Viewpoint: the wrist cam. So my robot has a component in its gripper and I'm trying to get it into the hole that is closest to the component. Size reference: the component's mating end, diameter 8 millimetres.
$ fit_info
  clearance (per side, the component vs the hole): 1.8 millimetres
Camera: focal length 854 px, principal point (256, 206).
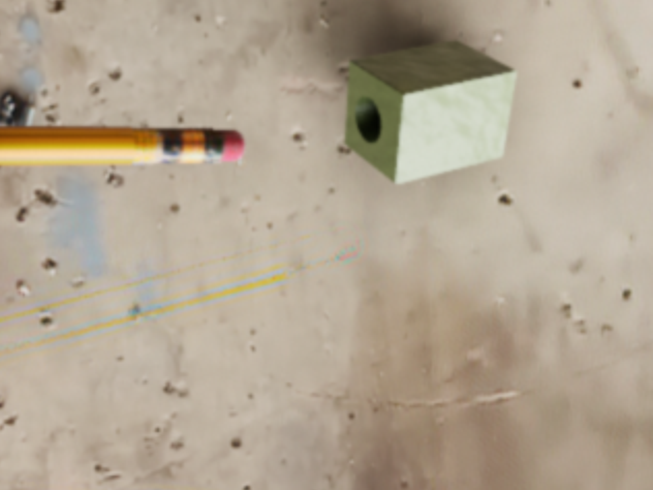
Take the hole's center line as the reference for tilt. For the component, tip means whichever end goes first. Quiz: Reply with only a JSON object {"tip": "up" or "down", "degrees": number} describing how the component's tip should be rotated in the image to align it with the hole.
{"tip": "up", "degrees": 12}
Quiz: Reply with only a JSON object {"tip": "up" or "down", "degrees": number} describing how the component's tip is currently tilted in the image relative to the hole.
{"tip": "down", "degrees": 12}
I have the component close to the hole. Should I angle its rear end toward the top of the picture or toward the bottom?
Bottom
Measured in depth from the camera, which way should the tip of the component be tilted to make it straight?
Away from the camera
